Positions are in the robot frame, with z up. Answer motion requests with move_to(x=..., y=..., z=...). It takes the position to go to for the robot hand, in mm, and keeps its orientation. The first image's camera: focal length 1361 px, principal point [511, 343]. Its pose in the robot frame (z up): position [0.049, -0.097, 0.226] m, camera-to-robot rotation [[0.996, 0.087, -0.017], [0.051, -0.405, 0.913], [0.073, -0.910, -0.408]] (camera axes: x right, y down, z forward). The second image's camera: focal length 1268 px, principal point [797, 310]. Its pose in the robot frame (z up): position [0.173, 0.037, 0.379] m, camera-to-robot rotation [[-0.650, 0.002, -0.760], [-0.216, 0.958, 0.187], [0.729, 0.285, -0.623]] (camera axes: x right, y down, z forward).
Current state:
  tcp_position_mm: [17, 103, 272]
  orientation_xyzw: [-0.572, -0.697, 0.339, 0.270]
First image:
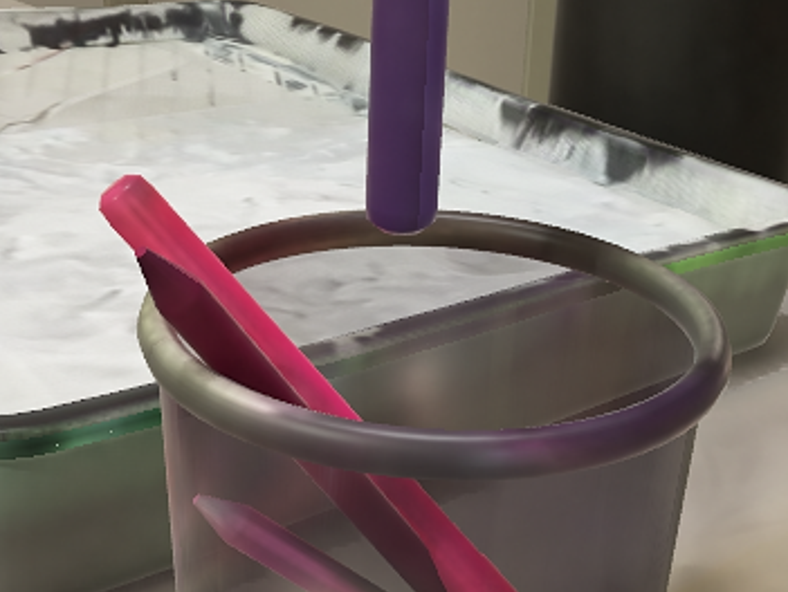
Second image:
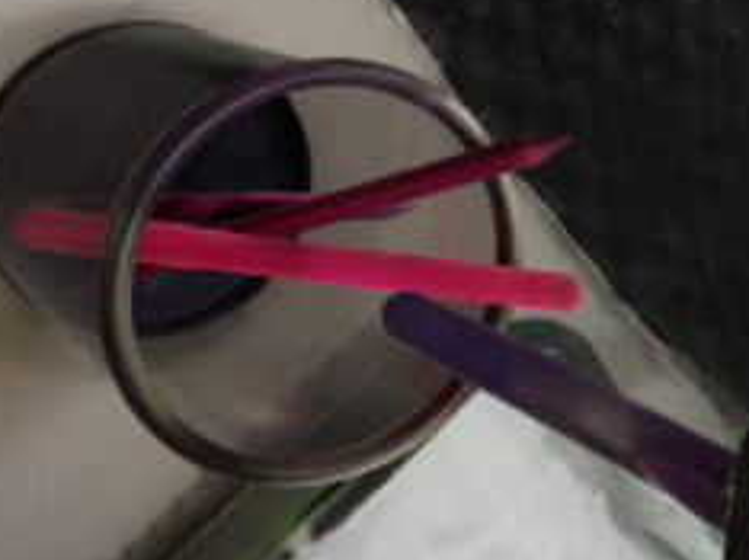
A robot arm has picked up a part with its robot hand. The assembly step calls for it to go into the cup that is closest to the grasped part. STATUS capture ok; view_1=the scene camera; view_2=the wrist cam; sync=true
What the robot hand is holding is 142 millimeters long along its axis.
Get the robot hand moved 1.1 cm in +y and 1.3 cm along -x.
move_to(x=4, y=114, z=272)
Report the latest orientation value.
[-0.572, -0.697, 0.339, 0.270]
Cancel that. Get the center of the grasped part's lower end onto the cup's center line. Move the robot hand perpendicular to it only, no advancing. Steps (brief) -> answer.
Now at [17, 103, 272]
Move by [7, -3, 0]
x: 17 + 7 = 24
y: 103 - 3 = 100
z: 272 + 0 = 272
=> move_to(x=24, y=100, z=272)
